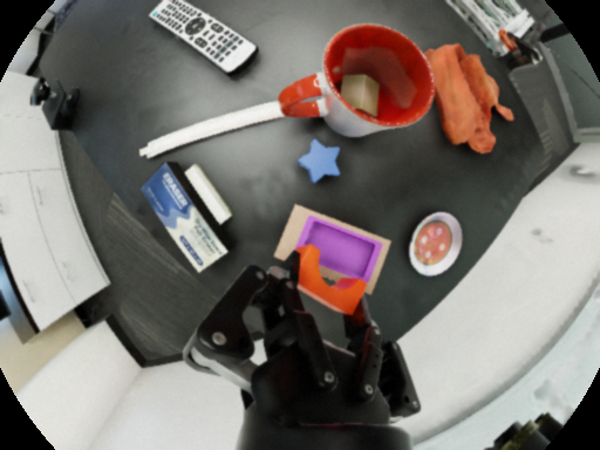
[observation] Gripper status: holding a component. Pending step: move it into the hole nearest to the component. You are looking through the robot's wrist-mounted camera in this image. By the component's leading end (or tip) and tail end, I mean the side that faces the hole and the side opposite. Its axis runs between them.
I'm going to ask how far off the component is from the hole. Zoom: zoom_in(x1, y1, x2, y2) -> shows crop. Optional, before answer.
zoom_in(200, 180, 390, 370)
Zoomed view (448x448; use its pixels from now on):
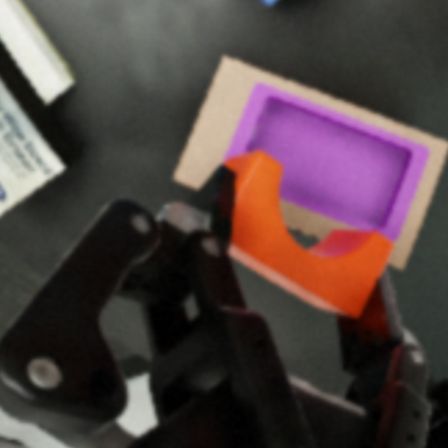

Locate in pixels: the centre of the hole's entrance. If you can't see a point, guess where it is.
(326, 161)

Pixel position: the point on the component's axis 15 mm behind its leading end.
(292, 237)

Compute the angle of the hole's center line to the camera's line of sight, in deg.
5

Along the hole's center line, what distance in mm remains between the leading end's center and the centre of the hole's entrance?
Hard to tell when looking along the axis: about 6 to 29 mm. A side view would help.

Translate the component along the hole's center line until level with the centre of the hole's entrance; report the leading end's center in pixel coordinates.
(275, 229)

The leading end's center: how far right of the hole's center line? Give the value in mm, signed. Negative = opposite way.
-21

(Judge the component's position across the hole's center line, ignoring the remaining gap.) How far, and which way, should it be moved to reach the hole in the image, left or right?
21 mm right

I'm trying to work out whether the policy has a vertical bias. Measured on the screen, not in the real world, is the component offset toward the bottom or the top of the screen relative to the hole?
Bottom

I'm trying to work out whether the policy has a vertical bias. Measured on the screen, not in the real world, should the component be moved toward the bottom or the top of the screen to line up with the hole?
Top

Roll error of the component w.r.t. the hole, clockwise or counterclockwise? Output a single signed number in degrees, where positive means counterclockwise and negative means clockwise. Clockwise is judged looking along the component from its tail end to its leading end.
-10

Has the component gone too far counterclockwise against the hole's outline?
No

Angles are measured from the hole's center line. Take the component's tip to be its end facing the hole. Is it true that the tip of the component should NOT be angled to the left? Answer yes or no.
yes

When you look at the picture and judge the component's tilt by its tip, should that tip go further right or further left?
The tip should go further right.
